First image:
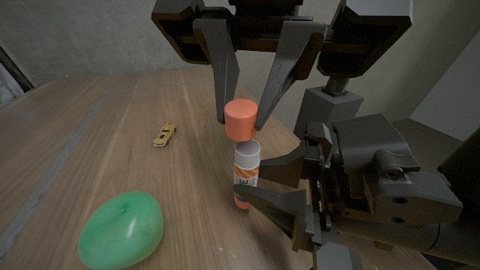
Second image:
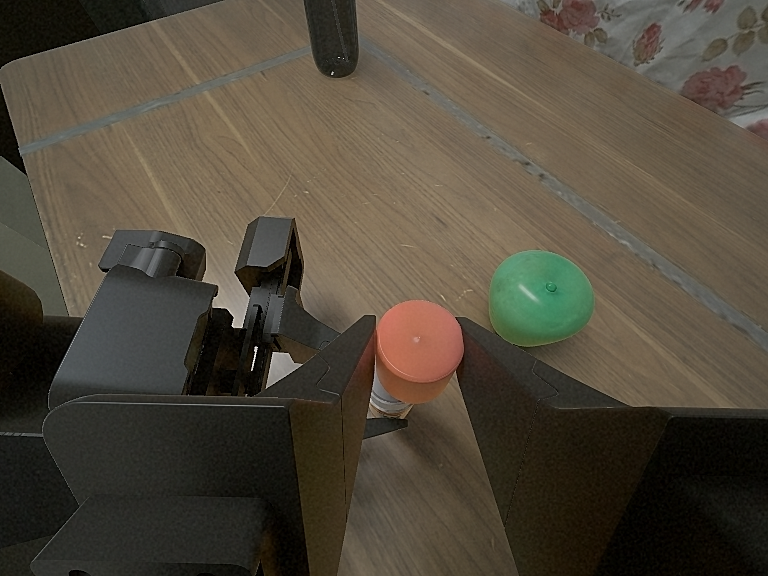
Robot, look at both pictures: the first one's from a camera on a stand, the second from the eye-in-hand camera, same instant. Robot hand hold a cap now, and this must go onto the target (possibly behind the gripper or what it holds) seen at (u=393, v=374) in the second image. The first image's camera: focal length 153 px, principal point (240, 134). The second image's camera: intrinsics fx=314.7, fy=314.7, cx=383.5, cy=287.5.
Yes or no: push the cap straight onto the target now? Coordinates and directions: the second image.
No. Tilt the cap's back end 6° toward the bottom of the picture, pivoting on its leading end. Move the cap 6.6 mm left. Then guide it straight on.
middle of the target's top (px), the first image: (247, 146)
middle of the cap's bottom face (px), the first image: (241, 130)
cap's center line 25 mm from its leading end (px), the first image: (241, 106)
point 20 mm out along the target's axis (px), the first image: (248, 129)
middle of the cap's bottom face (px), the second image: (413, 364)
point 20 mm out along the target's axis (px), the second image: (395, 362)
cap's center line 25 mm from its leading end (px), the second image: (420, 336)
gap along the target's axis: 17.6 mm
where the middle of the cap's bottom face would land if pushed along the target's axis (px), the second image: (409, 375)
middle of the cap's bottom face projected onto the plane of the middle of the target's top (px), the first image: (241, 145)

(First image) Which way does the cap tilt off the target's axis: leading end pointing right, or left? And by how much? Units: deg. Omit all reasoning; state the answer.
right, 1°
